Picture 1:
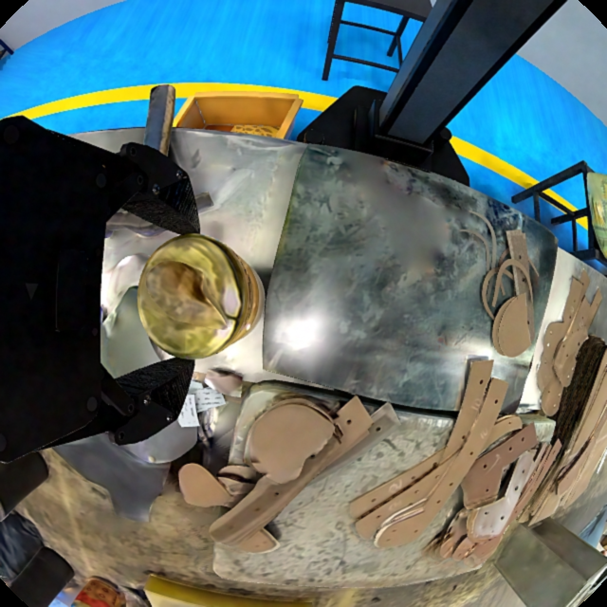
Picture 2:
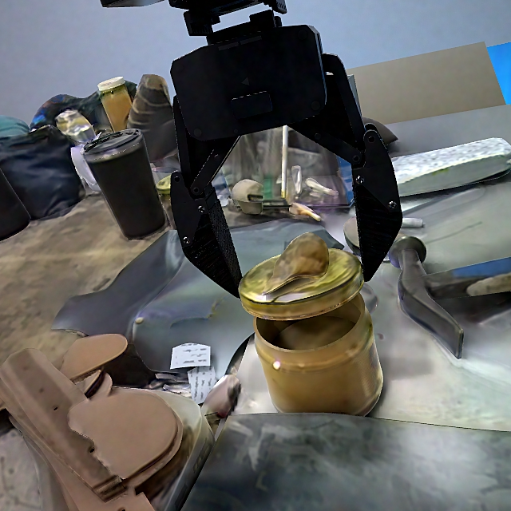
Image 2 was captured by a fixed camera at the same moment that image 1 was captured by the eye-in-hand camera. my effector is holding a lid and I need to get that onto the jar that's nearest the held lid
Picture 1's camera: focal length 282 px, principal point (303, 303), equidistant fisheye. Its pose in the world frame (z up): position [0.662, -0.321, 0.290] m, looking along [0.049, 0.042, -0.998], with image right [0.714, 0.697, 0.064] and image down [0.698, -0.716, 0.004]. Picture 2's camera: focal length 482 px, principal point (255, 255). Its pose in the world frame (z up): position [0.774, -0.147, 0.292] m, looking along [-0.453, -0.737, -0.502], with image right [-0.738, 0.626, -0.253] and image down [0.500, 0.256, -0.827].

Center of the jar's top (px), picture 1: (201, 297)
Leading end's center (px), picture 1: (192, 296)
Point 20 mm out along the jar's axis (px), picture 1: (193, 296)
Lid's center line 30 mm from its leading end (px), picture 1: (169, 295)
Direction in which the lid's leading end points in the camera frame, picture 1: [0.09, 0.00, 1.00]
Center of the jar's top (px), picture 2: (307, 311)
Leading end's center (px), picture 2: (301, 286)
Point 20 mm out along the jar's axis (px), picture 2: (301, 288)
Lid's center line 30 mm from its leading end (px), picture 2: (292, 246)
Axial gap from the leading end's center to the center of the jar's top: 21.3 mm
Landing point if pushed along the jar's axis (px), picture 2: (307, 311)
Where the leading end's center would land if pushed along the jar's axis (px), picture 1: (201, 297)
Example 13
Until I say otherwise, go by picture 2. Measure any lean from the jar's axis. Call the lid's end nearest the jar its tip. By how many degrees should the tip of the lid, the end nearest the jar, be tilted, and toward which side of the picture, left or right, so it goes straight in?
2° to the right
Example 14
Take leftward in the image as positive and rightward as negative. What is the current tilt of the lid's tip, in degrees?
2°
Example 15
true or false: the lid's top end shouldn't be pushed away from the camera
true
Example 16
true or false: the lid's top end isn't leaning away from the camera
false
